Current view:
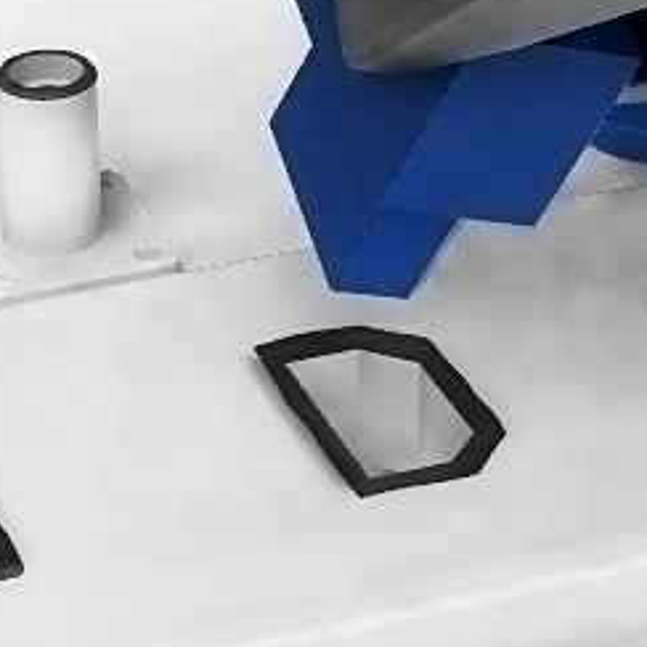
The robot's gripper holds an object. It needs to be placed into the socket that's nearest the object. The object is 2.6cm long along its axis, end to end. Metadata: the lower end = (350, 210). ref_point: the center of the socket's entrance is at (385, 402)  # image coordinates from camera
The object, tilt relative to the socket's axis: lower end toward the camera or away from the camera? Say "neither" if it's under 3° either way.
away
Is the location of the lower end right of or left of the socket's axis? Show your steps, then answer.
Lower end at (350, 210), socket at (385, 402)
Gap along the axis ≈ 21.0 mm
Pushed straight in, it lands at (348, 464)
Its miss has a component of 36.5 px left
Scale that way ≈ 13.71 px/mm
Offset = 36.5 / 13.71 = 2.7 mm
So: left
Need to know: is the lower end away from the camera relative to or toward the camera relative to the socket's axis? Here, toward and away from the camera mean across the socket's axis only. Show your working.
Lower end at (350, 210), socket at (385, 402)
Gap along the axis ≈ 21.0 mm
Pushed straight in, it lands at (348, 464)
Its miss has a component of 62.3 px toward the camera
Scale that way ≈ 7.28 px/mm
Offset = 62.3 / 7.28 = 8.6 mm
So: toward
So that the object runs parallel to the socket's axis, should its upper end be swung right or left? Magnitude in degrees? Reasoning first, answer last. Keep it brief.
Lower end at (350, 210)
10 mm back along its center line: (411, 108)
If it were straight, that would be at (350, 82)
The difference has a component of 60.8 px right
At about 14.76 px/mm, that's 60.8 / 14.76 = 4.1 mm
Its upper end leans asin(4.1 / 10) = 24° that way, so its lower end points left
So: 24° left
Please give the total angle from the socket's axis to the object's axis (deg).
27
